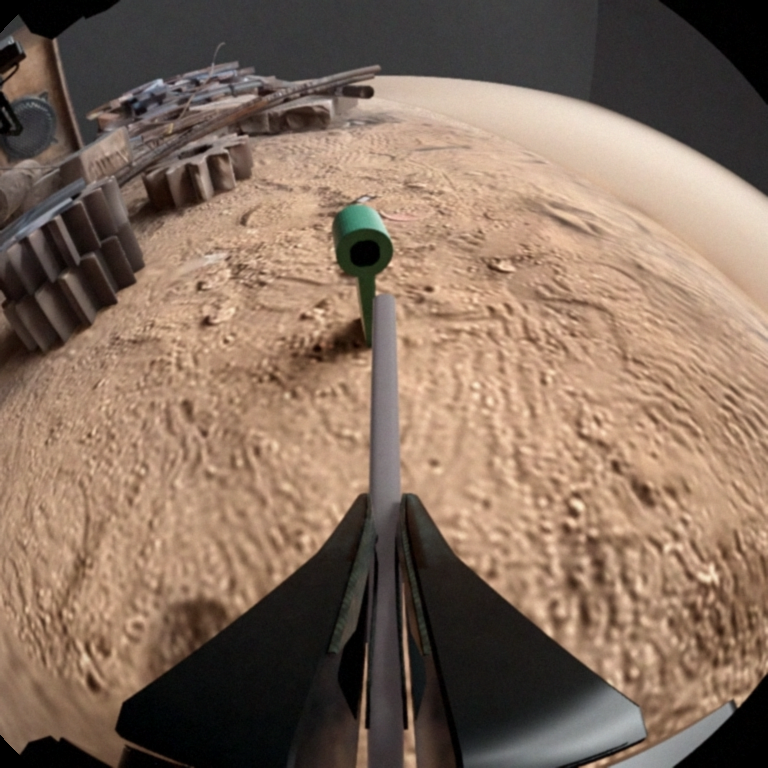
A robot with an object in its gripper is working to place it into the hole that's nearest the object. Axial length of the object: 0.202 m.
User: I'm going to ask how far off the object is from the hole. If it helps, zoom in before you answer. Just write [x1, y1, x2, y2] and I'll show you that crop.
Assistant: [330, 230, 480, 380]
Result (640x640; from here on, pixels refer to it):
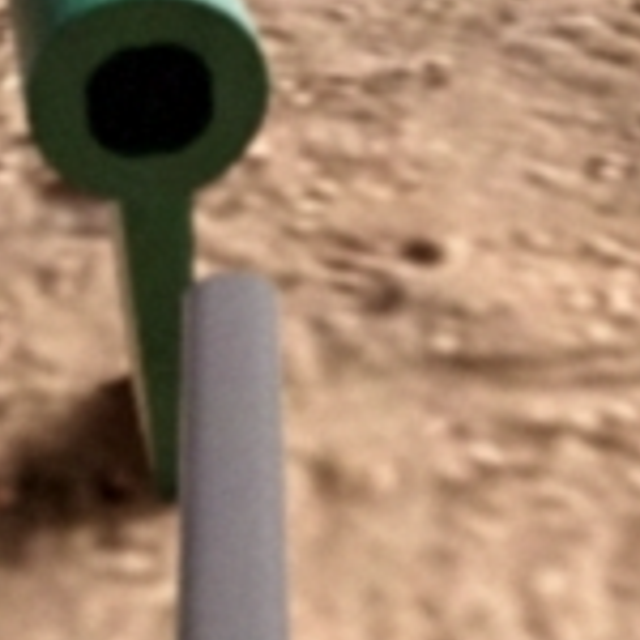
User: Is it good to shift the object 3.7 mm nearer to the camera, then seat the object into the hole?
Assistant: Not yet. Tilt the object's tail end 11 degrees to the right and 3 degrees nearer to the camera, pivoting on its leading end. Then make that move, and guide it straight in.
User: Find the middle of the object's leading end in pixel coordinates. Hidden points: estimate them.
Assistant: [232, 308]
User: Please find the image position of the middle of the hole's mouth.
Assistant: [149, 101]
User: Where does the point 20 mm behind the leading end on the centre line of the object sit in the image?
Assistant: [232, 455]
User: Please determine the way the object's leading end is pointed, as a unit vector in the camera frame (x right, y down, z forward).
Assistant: [0.00, -0.82, 0.58]
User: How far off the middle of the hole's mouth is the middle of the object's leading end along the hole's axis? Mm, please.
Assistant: 38.5 mm
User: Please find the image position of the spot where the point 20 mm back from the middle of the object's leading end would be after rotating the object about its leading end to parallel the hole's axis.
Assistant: [273, 438]
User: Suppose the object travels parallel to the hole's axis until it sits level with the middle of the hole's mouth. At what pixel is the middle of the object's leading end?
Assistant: [171, 122]
